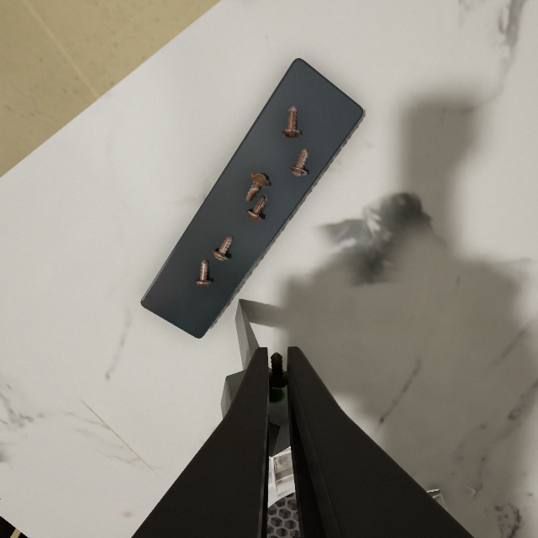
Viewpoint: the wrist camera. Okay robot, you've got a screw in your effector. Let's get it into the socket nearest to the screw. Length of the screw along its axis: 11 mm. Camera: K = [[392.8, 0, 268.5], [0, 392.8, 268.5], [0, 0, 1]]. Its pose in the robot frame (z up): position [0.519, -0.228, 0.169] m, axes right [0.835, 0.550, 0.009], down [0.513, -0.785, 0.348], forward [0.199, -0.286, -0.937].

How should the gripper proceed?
Tilt the screw's rear end 13.3 deg right and 9.5 deg farther from the camera, pivoting on its leading end. Move the screw 0.19 cm left and 0.92 cm farther from the camera. Then push it straight in.
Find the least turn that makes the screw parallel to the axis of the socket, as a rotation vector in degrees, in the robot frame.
[-6, -3, -15]
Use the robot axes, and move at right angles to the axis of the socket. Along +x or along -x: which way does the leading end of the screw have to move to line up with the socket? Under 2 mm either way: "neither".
neither
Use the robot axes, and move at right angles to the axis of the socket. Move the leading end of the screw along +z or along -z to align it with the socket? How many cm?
-z, 0.94 cm
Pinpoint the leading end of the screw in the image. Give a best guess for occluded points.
(277, 383)
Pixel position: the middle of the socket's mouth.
(269, 392)
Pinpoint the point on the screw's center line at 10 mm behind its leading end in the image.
(276, 355)
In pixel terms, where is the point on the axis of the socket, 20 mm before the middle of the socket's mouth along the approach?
(282, 337)
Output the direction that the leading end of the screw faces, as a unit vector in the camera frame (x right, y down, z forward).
[0.05, 0.89, 0.46]
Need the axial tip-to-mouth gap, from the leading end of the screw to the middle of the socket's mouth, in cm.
1.05 cm
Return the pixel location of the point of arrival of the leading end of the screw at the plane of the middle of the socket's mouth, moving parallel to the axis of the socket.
(270, 412)
